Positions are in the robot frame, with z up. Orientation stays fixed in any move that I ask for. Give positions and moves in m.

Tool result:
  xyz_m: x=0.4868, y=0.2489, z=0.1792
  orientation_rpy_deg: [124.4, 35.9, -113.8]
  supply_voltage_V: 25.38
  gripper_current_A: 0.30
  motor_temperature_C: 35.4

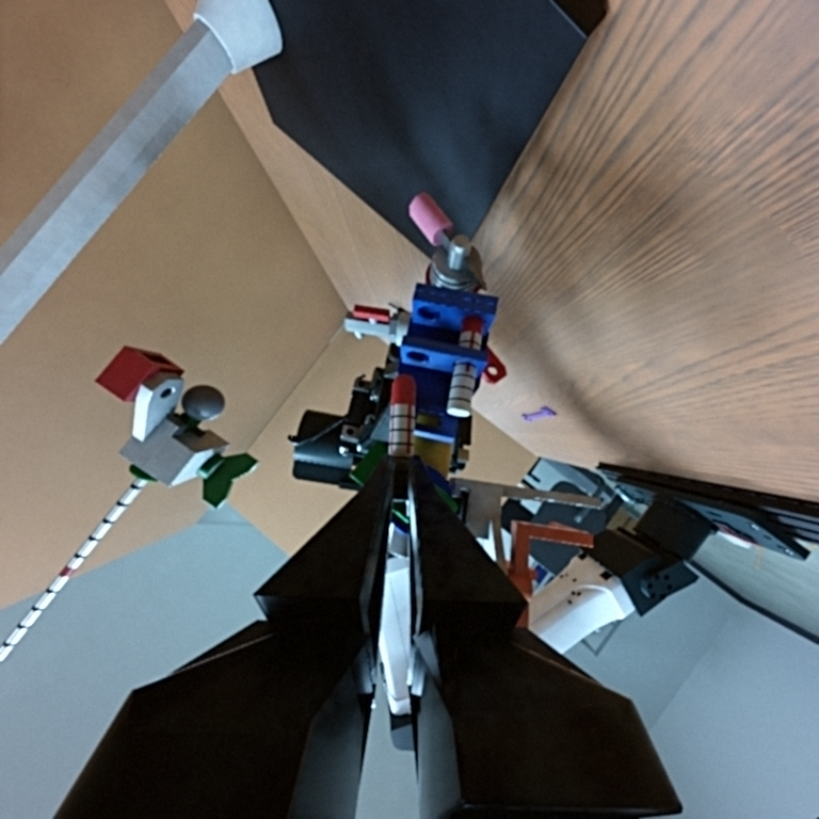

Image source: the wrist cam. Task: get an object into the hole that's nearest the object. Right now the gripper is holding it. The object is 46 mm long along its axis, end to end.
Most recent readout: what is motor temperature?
35.4 C
